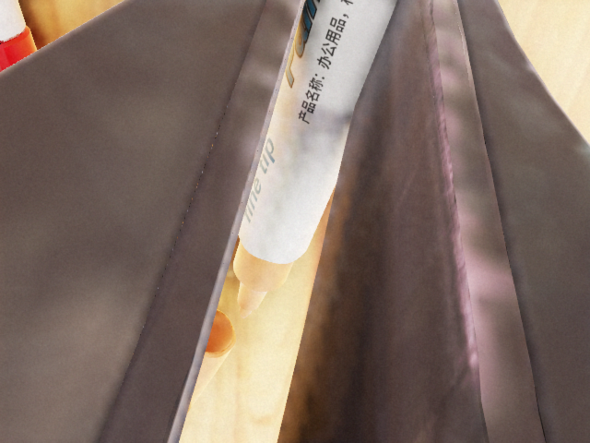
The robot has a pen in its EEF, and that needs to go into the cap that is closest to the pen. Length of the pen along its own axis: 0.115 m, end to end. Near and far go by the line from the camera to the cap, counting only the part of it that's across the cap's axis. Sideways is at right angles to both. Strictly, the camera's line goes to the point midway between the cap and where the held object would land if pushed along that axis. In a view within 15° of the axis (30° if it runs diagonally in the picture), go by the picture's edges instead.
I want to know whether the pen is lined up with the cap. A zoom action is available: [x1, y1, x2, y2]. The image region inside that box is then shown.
[120, 170, 310, 360]
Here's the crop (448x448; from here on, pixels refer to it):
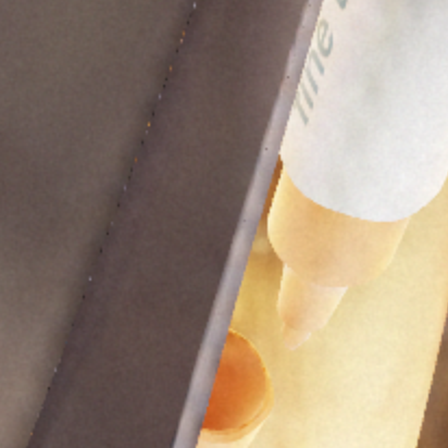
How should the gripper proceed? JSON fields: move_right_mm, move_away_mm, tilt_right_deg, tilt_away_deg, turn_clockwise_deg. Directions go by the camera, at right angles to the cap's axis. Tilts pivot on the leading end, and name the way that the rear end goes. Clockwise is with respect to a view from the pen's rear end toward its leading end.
{"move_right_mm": -4.7, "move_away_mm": -3.6, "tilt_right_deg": 8, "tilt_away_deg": 6, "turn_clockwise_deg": 0}
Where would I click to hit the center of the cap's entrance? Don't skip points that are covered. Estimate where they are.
[206, 374]
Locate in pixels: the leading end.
[290, 344]
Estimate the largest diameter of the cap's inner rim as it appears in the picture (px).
128 px
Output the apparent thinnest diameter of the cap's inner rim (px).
100 px
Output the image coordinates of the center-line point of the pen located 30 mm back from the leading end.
[381, 100]
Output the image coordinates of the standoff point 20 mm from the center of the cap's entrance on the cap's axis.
[295, 226]
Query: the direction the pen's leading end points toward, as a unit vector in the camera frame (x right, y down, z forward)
[-0.27, 0.68, 0.69]
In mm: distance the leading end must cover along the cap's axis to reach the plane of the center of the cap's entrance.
4.7 mm
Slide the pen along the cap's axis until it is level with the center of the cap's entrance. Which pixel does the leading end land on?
[270, 376]
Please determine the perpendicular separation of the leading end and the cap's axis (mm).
5.9 mm
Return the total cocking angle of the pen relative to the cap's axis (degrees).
10 degrees
